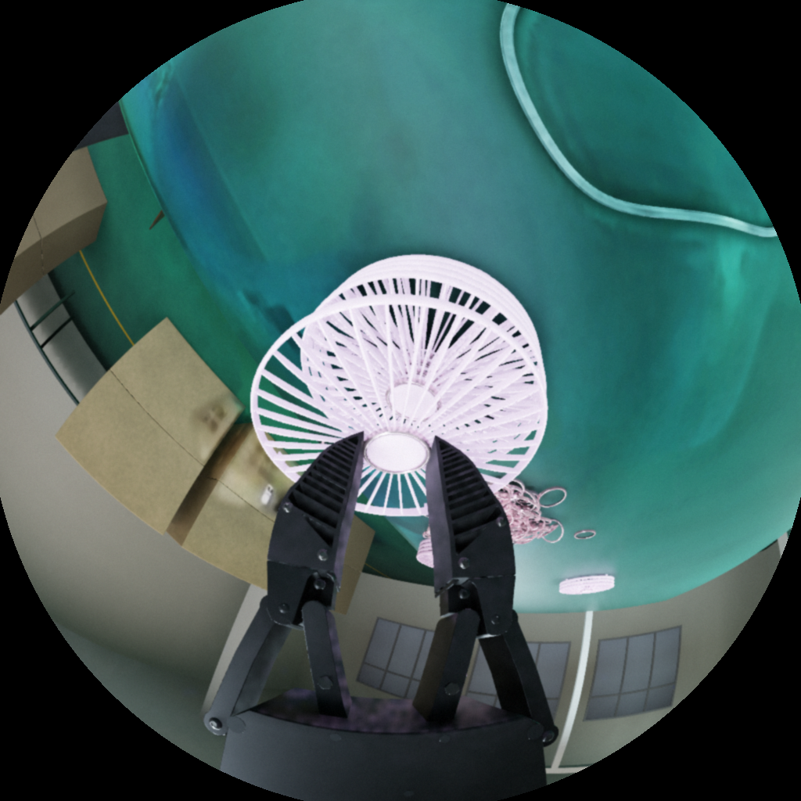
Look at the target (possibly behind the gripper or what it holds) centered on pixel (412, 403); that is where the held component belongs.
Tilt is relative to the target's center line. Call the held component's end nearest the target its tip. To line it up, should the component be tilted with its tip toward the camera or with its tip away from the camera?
Tilt it 8° with its tip toward the camera.
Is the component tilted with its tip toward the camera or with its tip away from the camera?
It's tilted 8° with its tip away from the camera.
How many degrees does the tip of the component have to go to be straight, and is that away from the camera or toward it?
8°, toward the camera
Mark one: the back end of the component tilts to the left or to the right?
right
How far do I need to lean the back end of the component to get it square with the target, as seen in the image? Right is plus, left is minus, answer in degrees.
-12°
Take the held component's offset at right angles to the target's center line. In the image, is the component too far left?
Yes
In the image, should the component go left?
No
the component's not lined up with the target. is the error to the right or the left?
to the left
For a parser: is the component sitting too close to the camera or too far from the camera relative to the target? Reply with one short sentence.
It is too close to the camera.
